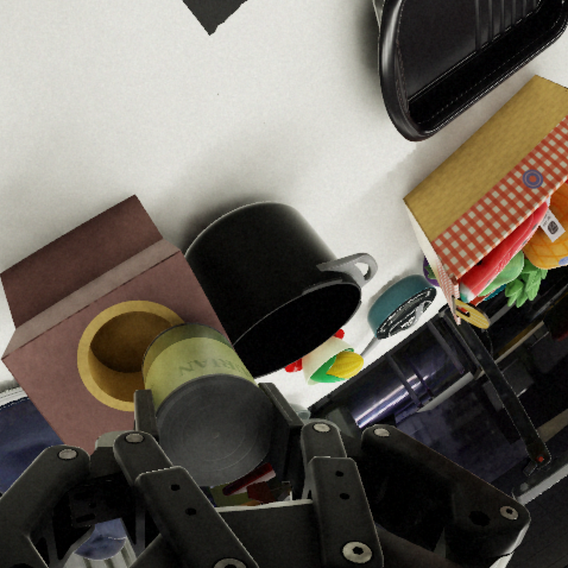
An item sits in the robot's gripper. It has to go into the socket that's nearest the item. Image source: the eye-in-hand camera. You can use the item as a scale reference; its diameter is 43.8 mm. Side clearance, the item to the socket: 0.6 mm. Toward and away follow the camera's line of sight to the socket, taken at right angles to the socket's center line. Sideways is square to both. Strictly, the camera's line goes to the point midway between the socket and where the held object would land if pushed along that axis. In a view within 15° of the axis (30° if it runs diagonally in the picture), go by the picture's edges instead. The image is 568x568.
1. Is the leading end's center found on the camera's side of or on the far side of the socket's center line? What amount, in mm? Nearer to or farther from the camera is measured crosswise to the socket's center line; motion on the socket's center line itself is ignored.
far side, 12 mm
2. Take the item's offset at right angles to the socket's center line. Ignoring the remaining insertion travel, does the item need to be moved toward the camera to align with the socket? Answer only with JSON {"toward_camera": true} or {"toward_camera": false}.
{"toward_camera": true}
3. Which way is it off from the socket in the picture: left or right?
Right
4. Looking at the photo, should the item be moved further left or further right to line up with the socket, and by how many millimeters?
Further left, 21 mm
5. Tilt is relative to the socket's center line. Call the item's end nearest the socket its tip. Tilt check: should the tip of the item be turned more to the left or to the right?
left
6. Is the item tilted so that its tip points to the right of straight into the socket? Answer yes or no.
yes
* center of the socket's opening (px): (136, 358)
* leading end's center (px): (189, 367)
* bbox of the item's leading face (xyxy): [141, 321, 235, 410]
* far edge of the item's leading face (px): (204, 406)
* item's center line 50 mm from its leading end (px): (209, 419)
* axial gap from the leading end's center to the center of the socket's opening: 5 mm
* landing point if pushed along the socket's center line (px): (187, 363)
